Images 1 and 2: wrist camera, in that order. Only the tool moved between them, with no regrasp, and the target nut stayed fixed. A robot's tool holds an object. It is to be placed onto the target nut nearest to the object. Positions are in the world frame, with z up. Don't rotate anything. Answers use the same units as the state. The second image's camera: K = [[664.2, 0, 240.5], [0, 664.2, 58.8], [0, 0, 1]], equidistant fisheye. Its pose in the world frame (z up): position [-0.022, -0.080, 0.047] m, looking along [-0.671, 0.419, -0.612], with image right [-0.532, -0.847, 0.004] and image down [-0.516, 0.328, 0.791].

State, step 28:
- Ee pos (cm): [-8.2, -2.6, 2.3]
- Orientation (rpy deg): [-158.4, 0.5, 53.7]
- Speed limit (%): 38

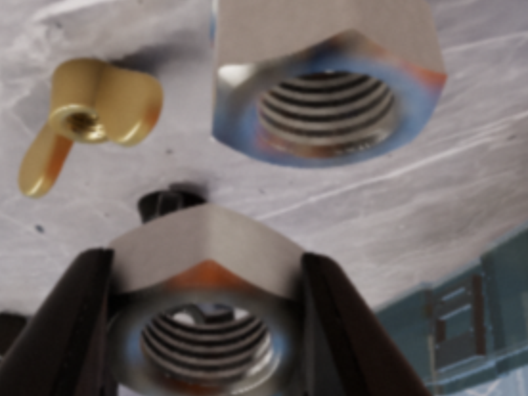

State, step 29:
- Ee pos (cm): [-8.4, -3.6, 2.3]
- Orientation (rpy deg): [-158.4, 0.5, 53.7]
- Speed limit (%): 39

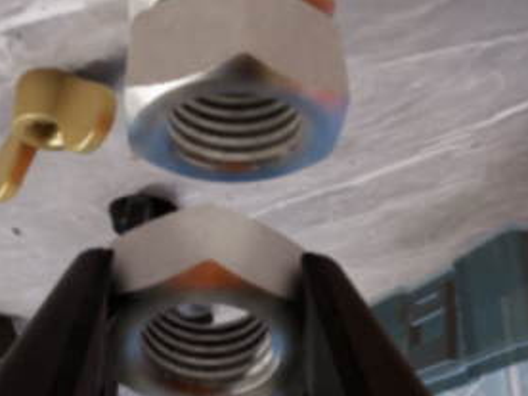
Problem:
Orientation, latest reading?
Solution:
[-158.4, 0.5, 53.7]

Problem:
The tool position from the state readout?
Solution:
[-8.4, -3.6, 2.3]

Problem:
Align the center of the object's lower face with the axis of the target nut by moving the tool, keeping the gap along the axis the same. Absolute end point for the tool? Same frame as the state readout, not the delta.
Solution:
[-7.2, -4.8, 2.3]

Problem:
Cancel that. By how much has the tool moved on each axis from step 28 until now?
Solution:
[-0.2, -1.0, 0.0]
